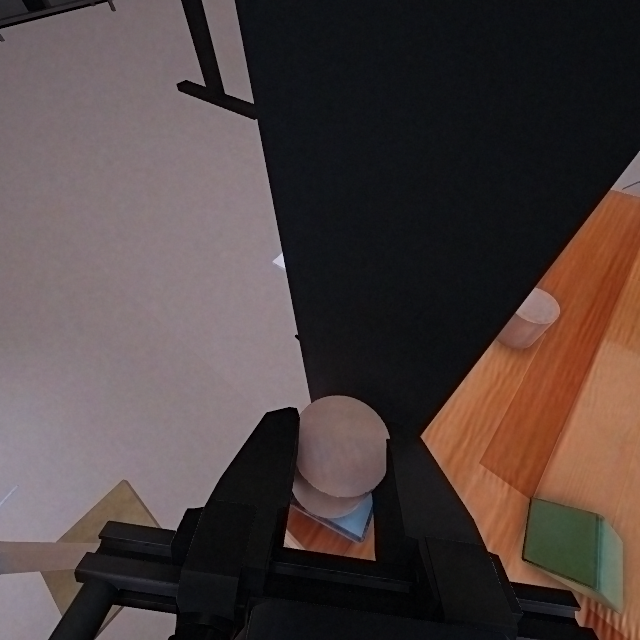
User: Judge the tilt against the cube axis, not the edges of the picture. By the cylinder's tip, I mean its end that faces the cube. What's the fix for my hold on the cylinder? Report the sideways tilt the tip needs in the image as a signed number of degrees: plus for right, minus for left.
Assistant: 8.1°

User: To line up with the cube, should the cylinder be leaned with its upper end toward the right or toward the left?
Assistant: Its upper end should be leaned toward the left.

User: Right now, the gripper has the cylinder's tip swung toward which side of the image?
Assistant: Left

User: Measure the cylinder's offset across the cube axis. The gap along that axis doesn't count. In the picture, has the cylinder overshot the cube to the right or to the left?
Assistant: It has overshot to the left.

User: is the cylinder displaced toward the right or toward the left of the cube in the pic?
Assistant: toward the left

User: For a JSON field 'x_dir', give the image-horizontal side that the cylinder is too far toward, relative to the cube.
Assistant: left

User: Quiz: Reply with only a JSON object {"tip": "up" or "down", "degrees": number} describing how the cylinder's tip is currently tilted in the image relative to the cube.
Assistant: {"tip": "down", "degrees": 5.7}

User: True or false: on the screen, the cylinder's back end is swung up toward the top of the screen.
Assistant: True

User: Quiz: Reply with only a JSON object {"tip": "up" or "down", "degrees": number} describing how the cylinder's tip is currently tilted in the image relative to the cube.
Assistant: {"tip": "down", "degrees": 5.7}

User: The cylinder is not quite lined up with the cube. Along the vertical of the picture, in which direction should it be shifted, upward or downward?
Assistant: Downward
